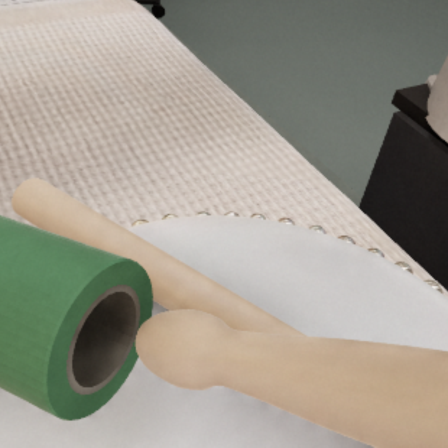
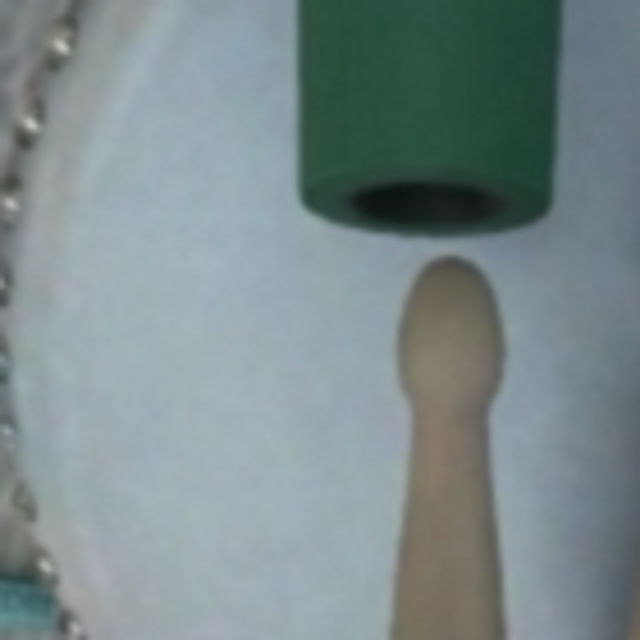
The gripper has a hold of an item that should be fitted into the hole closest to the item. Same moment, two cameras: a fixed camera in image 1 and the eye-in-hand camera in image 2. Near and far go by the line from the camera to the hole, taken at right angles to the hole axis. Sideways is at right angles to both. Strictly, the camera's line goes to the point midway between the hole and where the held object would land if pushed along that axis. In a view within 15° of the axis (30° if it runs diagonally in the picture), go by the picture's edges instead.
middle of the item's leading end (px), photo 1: (143, 337)
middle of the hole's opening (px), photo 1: (106, 338)
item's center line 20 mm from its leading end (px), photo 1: (235, 359)
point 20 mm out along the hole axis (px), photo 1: (198, 377)
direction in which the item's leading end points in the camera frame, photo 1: [-0.86, -0.05, 0.50]
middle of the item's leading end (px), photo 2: (451, 261)
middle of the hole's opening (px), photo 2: (426, 205)
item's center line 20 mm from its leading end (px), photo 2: (449, 428)
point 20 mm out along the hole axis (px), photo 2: (422, 383)
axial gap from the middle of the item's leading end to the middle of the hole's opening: 6.0 mm
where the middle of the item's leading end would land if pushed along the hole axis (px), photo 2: (453, 206)
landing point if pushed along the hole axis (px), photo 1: (117, 326)
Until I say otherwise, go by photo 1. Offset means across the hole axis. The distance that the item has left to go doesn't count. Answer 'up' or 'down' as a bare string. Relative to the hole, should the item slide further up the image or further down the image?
down
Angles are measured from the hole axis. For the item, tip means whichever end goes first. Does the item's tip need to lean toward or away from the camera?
It needs to lean toward the camera.
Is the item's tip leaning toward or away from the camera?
It's leaning away from the camera.
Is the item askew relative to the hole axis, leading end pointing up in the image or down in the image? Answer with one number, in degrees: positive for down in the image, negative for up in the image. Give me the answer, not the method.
7
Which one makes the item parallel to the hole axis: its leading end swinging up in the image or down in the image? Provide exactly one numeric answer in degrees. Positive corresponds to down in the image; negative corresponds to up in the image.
-7
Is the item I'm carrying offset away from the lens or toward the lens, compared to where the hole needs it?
It's offset away from the lens.
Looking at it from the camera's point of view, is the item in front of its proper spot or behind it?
behind
